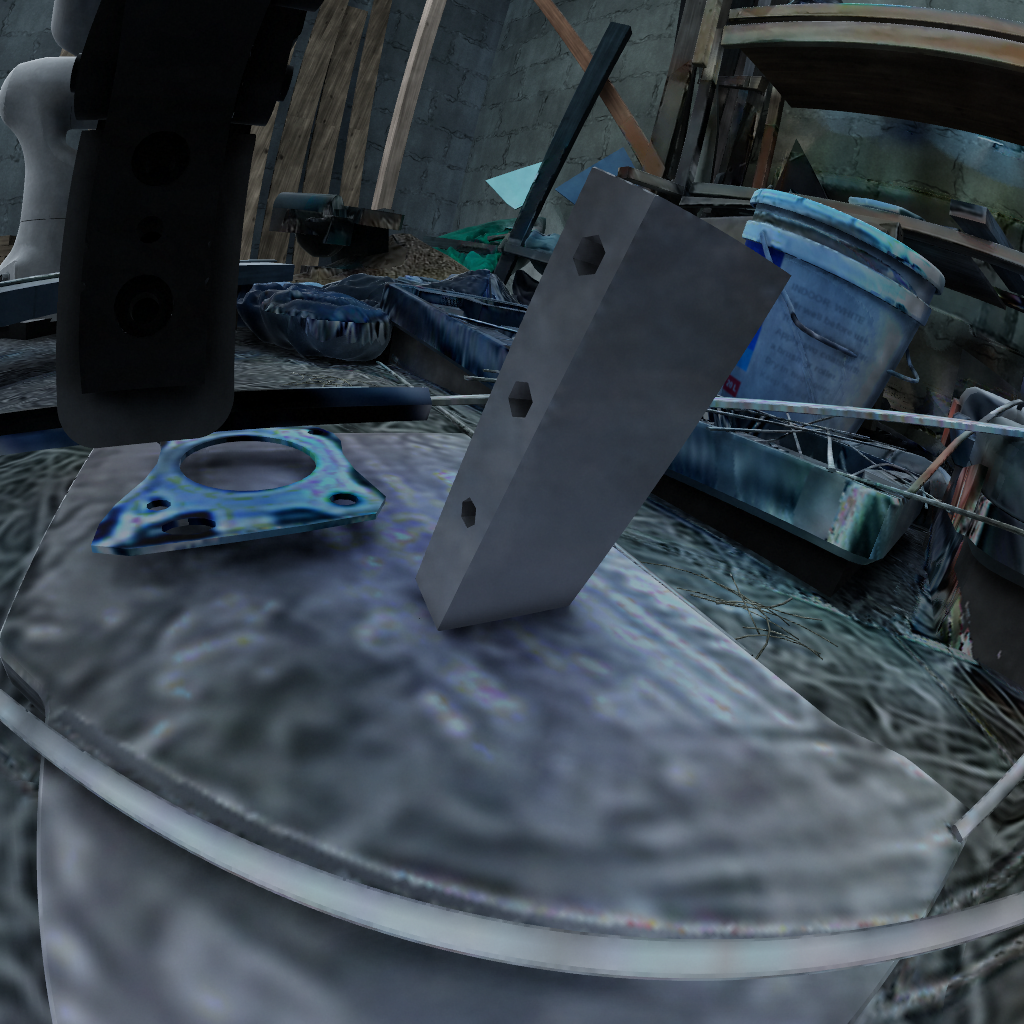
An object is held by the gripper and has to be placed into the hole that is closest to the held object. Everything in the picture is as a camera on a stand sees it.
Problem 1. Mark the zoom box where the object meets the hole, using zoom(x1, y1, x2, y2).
zoom(170, 290, 600, 720)
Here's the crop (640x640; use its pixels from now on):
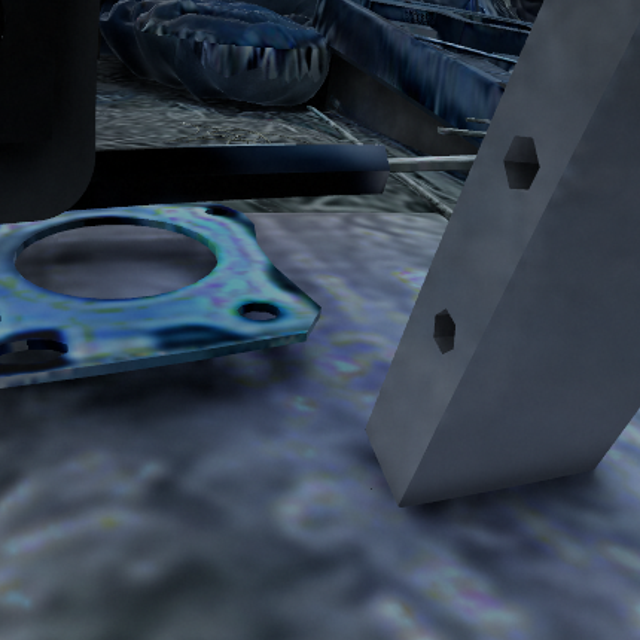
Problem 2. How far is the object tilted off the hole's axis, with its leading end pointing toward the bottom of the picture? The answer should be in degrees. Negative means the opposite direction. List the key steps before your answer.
Leading end at x=376, y=168
20 mm back along its center line: x=194, y=173
If it were straight, that would be at x=191, y=162
The difference has a component of 10.7 px toward the bottom of the picture
At about 10.39 px/mm, that's 10.7 / 10.39 = 1.0 mm
Its tail end leans asin(1.0 / 20) = 3° that way, so its leading end points toward the top of the picture
Answer: -3
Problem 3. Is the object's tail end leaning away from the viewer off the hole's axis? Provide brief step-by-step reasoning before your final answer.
Leading end at x=376, y=168
20 mm back along its center line: x=194, y=173
If it were straight, that would be at x=191, y=162
The difference has a component of 2.3 px toward the viewer
At about 1.96 px/mm, that's 2.3 / 1.96 = 1.2 mm
Its tail end leans asin(1.2 / 20) = 3° that way, so its leading end points away from the viewer
Answer: No
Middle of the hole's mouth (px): x=521, y=163
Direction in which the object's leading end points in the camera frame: [0.79, -0.12, 0.60]
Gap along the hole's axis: 18.0 mm
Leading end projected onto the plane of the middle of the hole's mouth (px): x=515, y=176
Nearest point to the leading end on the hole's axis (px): x=381, y=153
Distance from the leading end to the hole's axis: 1.8 mm
